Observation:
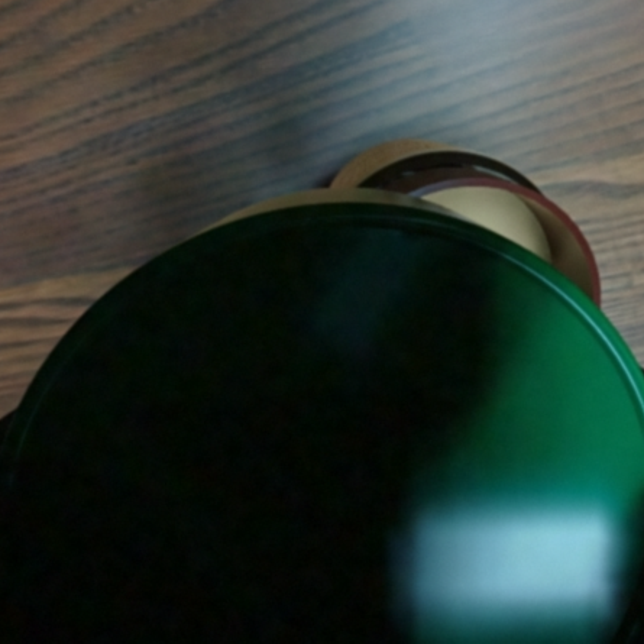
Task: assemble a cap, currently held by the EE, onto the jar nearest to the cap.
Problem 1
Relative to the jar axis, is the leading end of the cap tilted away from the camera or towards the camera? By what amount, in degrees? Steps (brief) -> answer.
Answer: If it were straight, the cap would be seen about 37° from end-on
It's seen about 30° from end-on
Its tail end leans 37 - 30 = 7° towards the camera, so its leading end points away from the camera
=> Away, 7 degrees
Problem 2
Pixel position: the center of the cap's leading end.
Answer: (348, 426)
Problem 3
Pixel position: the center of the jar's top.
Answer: (466, 318)
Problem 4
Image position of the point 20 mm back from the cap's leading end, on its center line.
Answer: (351, 539)
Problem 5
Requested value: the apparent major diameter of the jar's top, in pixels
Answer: 284 px
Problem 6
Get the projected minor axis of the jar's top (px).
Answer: 255 px
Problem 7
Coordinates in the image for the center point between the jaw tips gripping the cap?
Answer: (346, 345)
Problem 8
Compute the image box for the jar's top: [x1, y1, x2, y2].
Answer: [325, 179, 600, 439]
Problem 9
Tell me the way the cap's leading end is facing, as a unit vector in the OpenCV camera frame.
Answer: [-0.09, -0.12, 0.99]
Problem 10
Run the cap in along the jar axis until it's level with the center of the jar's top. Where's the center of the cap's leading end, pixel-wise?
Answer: (342, 324)
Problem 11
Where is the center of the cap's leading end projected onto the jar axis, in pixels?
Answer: (529, 413)
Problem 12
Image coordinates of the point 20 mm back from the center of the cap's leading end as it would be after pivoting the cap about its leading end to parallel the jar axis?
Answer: (355, 559)
